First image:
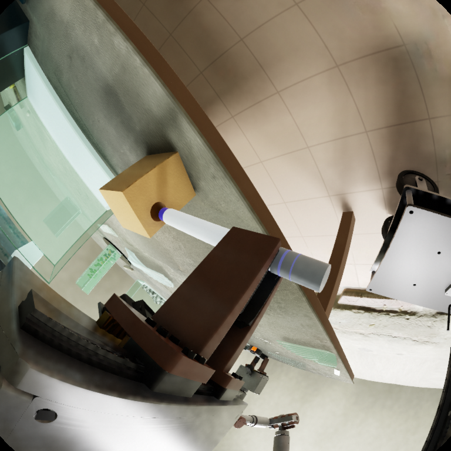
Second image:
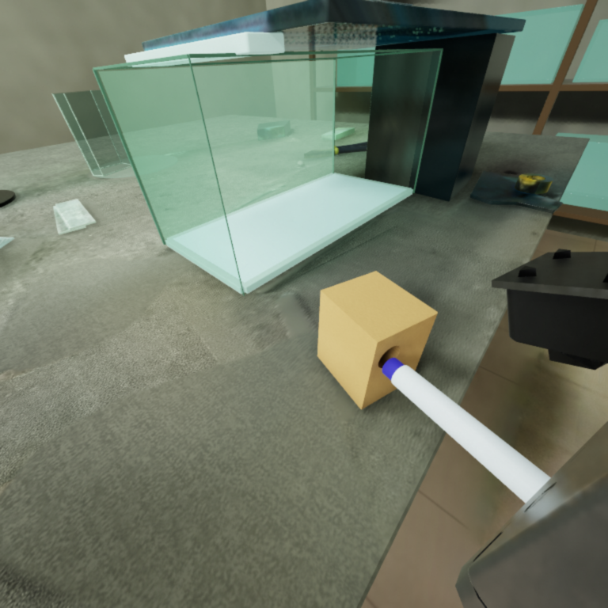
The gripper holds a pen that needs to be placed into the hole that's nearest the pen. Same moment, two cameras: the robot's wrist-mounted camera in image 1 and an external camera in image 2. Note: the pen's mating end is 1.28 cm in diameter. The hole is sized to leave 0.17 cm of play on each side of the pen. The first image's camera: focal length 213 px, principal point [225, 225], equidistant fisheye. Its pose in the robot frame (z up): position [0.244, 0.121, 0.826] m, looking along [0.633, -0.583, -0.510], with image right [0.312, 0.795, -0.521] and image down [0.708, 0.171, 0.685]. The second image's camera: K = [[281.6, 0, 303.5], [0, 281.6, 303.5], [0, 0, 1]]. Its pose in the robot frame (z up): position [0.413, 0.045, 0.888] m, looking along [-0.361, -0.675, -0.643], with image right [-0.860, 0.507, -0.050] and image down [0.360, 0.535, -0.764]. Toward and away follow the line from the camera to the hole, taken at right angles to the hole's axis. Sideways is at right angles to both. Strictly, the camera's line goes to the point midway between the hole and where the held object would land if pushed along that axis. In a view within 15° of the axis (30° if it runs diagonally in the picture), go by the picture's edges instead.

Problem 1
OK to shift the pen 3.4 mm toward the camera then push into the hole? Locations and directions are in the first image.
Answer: Not yet. Swing the pen's rear end 6 deg up in the image and 4 deg away from the camera, pivoting on its leading end. Then make that move, and slide it straight in.
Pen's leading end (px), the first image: [164, 214]
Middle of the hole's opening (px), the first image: [158, 211]
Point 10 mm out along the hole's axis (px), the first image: [165, 213]
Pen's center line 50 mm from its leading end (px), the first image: [204, 230]
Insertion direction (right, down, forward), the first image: [-0.79, -0.17, 0.58]
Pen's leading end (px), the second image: [389, 365]
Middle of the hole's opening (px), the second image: [389, 357]
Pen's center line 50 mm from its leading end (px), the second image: [474, 437]
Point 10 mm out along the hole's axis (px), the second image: [402, 369]
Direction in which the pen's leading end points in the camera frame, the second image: [-0.49, -0.45, 0.75]
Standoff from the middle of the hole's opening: 3.5 mm
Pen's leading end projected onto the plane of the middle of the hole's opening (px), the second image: [384, 361]
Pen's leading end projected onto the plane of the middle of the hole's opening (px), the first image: [161, 213]

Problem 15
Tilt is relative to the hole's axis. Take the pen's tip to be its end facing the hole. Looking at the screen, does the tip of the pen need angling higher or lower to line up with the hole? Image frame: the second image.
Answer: Higher

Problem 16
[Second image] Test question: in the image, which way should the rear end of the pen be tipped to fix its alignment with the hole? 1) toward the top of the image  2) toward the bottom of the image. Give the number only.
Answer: 2
